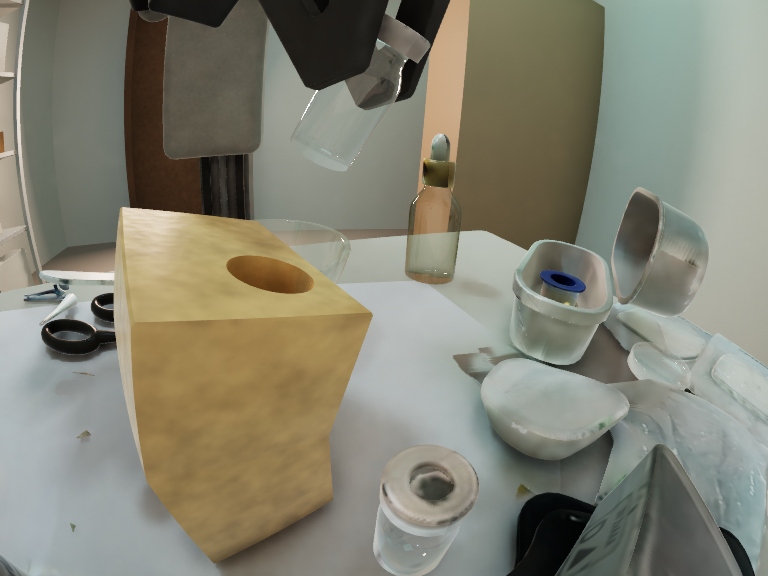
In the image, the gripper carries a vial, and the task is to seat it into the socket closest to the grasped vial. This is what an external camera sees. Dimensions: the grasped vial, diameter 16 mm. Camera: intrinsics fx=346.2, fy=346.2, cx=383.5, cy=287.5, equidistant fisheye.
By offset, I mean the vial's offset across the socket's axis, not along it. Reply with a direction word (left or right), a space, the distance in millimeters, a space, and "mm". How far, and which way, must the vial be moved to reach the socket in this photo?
left 3.4 mm
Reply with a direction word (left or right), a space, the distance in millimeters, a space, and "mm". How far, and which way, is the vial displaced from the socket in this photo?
right 3.4 mm
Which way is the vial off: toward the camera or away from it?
Away from the camera, 5.9 mm.
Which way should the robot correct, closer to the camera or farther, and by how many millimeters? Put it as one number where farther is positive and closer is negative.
-5.9 mm
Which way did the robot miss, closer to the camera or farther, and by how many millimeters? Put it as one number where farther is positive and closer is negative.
+5.9 mm
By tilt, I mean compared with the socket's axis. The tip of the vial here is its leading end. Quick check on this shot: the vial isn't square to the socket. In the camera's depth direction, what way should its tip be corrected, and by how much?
Toward the camera, 22°
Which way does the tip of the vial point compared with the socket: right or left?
Left
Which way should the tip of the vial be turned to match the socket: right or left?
Right
